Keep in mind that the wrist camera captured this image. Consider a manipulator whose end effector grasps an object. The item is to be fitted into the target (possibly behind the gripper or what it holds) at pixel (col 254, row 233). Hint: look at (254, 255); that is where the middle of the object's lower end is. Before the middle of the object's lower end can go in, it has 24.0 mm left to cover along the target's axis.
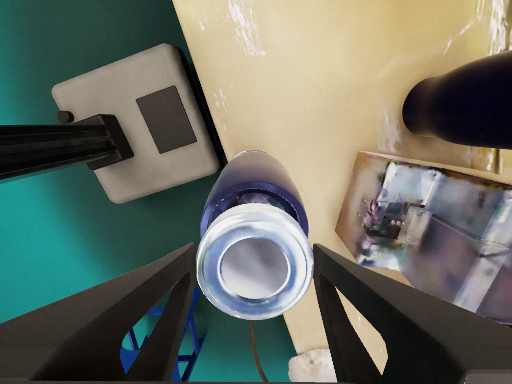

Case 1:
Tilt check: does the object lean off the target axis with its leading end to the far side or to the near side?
Far side
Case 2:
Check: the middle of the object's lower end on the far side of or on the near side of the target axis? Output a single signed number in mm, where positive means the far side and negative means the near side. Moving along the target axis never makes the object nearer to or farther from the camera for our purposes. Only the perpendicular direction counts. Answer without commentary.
0.6
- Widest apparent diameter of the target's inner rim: 94 px
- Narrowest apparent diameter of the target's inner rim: 84 px
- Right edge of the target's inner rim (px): (301, 233)
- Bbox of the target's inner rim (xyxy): [207, 188, 301, 272]
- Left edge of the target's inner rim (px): (207, 233)
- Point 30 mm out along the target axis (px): (254, 260)
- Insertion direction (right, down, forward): [0.00, -0.30, 0.95]
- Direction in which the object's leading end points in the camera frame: [0.00, -0.20, 0.98]
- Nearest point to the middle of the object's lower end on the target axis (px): (254, 254)
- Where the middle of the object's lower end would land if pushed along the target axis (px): (254, 234)
